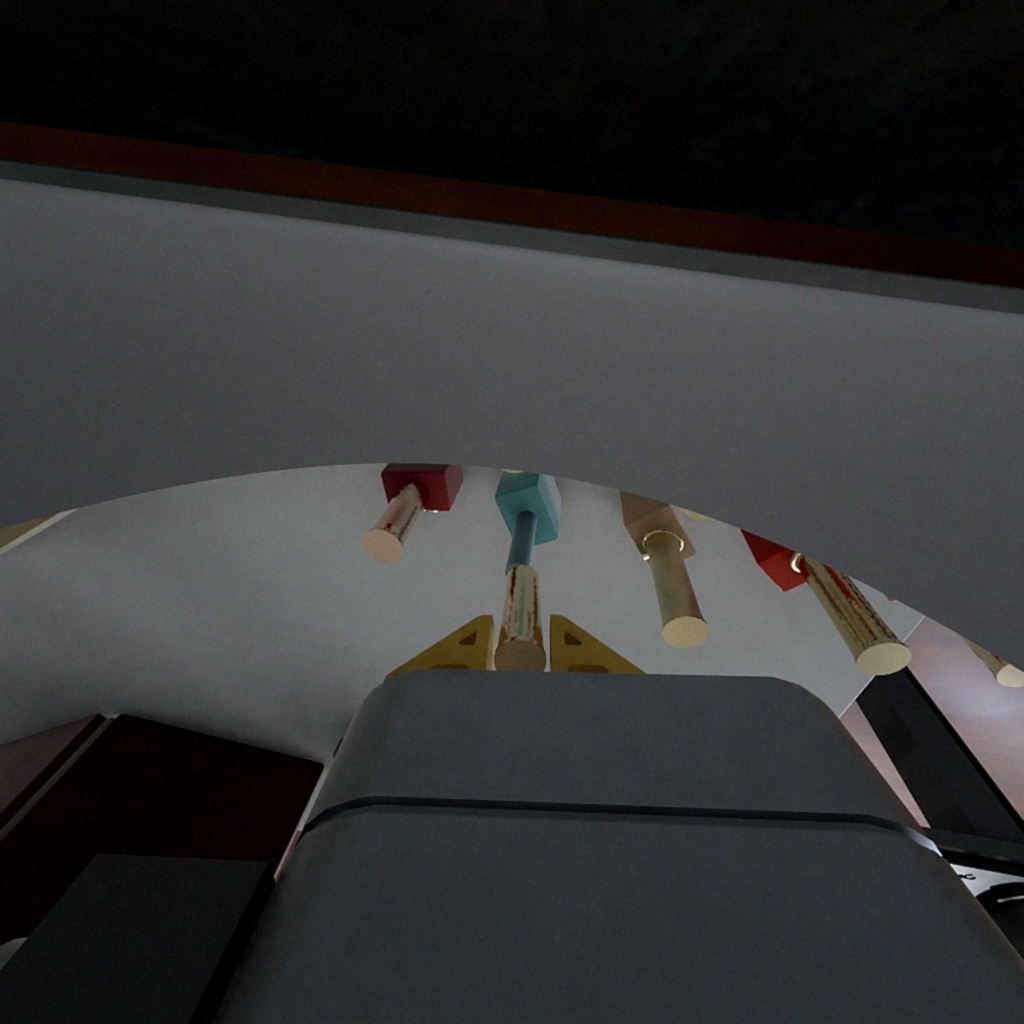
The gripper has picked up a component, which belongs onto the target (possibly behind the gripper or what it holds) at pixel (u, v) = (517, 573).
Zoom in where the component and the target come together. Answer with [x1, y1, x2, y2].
[460, 530, 600, 670]
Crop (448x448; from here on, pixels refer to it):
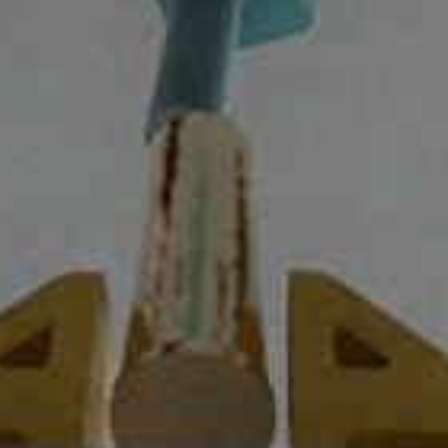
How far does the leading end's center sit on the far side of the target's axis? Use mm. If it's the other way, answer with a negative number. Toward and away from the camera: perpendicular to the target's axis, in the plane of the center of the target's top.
-1
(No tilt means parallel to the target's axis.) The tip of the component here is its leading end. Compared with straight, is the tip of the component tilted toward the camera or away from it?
The tip is tilted 11° away from the camera.
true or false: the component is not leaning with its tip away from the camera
false
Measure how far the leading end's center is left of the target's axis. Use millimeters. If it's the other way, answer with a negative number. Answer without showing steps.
-3
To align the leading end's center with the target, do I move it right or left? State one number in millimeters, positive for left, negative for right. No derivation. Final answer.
+3
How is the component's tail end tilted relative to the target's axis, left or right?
Right
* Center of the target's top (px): (182, 137)
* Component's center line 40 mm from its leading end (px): (193, 386)
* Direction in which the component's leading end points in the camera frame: [0.04, -0.37, 0.93]
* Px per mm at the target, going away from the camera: 6.5
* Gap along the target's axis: 4 mm
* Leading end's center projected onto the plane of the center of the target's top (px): (205, 137)
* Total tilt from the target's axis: 12°
